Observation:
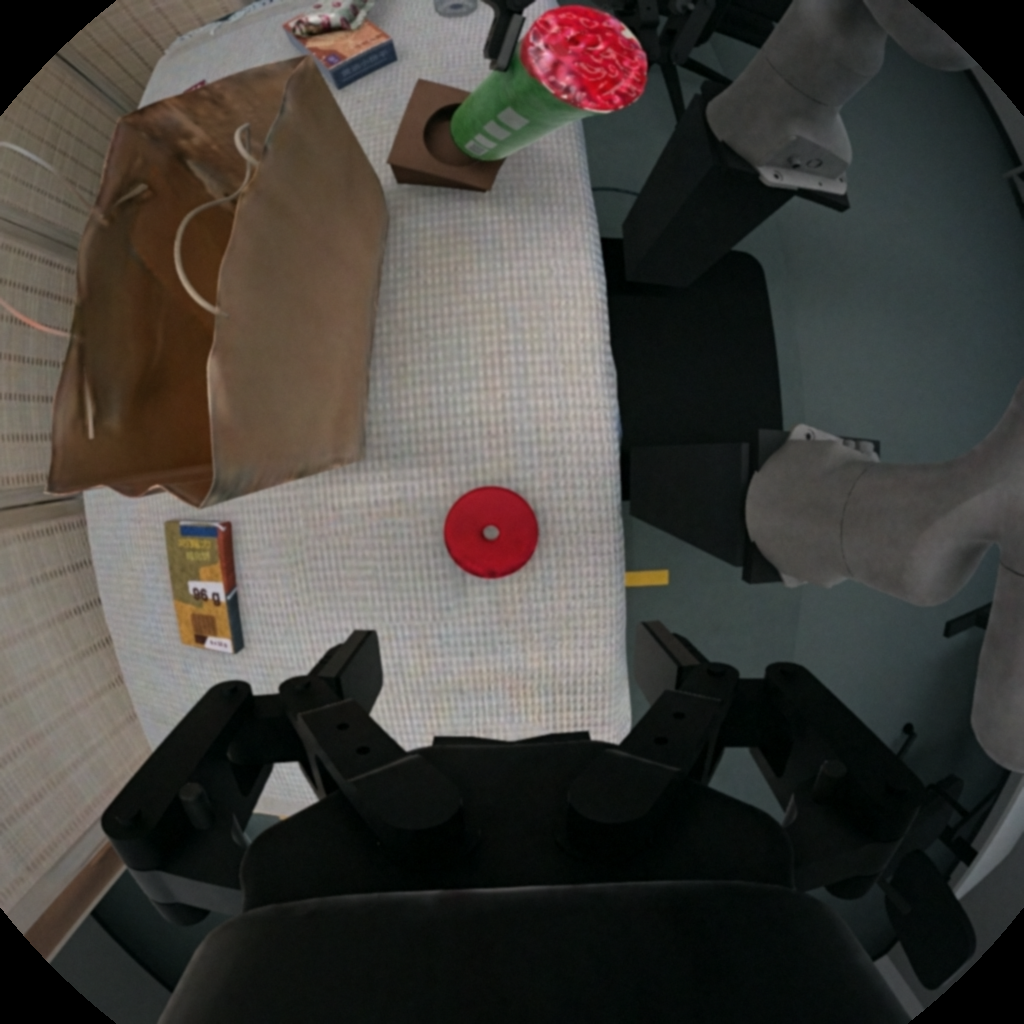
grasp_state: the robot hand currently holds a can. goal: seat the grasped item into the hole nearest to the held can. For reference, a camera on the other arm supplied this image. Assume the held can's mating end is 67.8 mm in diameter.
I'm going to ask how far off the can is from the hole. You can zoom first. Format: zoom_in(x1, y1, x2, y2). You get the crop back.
zoom_in(370, 20, 600, 250)
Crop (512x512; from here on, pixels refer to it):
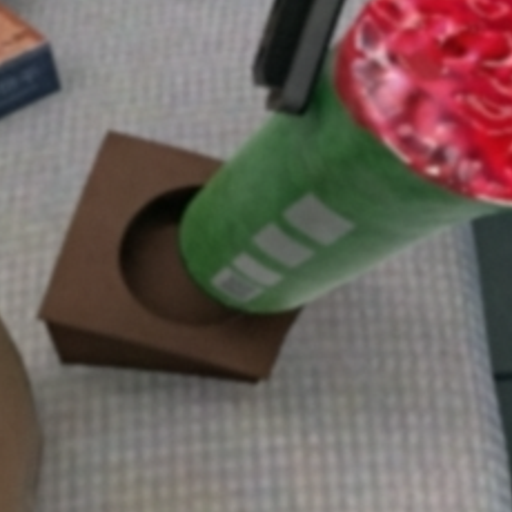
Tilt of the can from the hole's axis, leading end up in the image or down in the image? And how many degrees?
down, 7°
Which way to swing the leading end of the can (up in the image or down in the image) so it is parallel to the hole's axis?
up
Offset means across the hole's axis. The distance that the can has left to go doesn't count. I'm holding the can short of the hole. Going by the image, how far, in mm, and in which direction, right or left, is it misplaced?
22.3 mm, right
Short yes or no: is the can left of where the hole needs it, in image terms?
No
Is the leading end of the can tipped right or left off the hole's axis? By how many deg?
left, 8°
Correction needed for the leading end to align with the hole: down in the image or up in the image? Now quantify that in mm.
down, 2.1 mm
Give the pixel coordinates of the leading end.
(257, 244)
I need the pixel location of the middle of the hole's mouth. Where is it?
(199, 255)
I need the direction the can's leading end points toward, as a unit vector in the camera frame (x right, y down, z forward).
[-0.31, -0.55, 0.78]
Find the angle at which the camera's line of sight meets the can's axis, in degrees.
20°
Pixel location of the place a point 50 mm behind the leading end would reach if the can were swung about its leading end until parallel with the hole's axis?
(274, 231)
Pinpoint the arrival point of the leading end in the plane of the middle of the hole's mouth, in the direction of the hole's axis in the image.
(251, 249)
